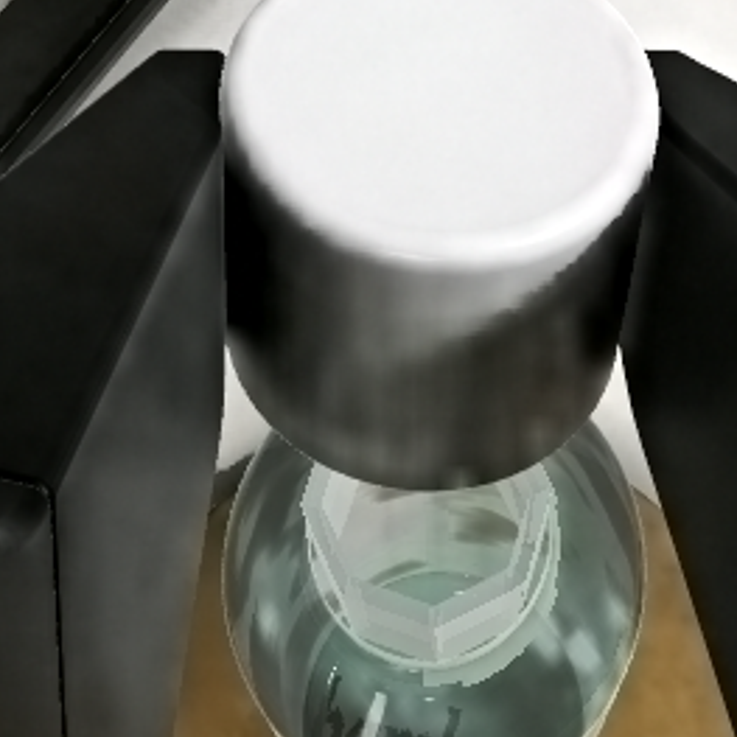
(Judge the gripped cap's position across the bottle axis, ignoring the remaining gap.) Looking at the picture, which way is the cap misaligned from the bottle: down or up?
Up

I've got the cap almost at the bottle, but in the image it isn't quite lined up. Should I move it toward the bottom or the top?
bottom

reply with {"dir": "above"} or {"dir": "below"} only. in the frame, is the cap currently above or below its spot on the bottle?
{"dir": "above"}

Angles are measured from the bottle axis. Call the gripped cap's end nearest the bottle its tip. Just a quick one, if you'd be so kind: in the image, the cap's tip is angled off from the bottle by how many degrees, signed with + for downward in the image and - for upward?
+17°

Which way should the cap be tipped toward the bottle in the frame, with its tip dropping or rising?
rising

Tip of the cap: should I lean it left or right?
Right.

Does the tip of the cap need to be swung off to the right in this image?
Yes.

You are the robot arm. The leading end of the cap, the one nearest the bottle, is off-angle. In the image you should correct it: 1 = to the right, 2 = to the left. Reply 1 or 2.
1
